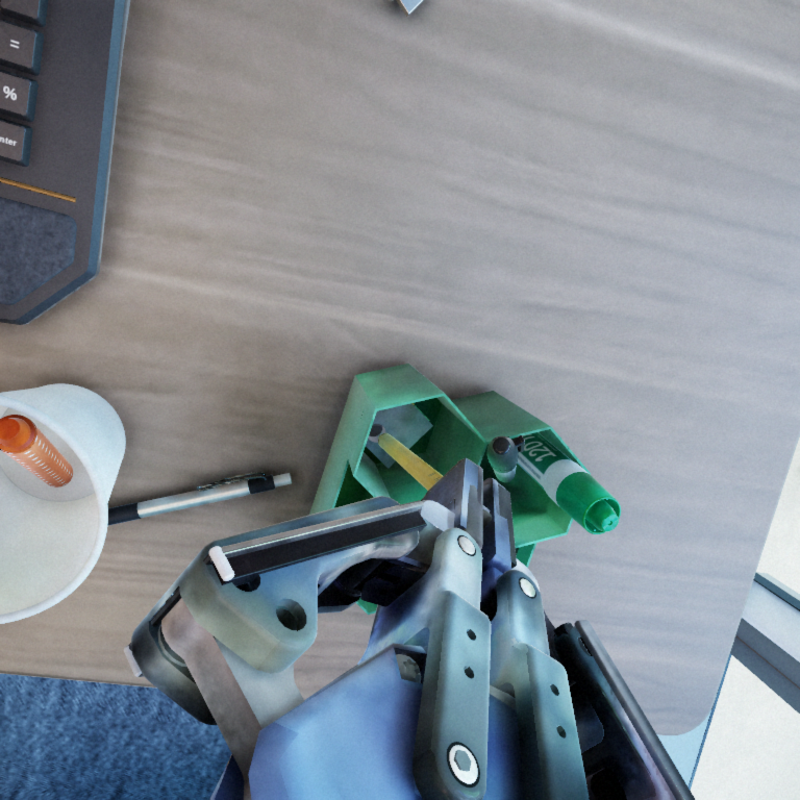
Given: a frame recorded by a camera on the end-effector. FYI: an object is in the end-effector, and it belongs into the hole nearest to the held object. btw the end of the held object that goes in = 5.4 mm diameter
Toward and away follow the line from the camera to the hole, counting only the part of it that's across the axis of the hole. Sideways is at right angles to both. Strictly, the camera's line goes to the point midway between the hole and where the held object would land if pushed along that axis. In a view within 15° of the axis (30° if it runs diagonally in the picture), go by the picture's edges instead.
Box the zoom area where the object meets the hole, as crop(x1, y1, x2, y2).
crop(320, 390, 430, 500)
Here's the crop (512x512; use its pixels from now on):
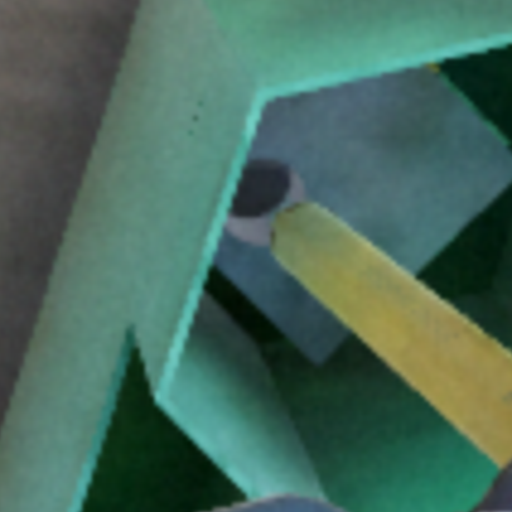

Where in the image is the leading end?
[276, 213]

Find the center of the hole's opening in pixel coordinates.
[262, 201]

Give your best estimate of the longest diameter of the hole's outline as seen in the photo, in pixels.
89 px

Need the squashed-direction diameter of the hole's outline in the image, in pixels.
85 px

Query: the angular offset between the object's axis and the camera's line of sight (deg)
13.9°

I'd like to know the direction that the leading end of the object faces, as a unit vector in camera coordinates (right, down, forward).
[-0.21, -0.10, 0.97]

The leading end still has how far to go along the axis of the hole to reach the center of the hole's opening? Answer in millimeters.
13 mm

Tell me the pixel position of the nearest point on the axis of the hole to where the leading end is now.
[278, 229]

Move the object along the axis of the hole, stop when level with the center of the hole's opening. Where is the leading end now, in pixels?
[260, 185]

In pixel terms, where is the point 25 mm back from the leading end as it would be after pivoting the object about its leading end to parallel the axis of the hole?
[311, 275]

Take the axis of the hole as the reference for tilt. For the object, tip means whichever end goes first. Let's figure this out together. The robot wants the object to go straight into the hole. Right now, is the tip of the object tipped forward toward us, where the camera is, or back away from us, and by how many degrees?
Back away from us, 3.0 degrees.

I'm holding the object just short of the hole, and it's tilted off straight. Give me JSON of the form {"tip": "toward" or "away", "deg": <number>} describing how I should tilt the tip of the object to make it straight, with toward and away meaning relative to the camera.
{"tip": "toward", "deg": 3.0}

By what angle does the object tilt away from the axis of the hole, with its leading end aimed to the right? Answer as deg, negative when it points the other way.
-4.7

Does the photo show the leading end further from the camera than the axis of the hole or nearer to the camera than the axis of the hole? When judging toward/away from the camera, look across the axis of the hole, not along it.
Nearer
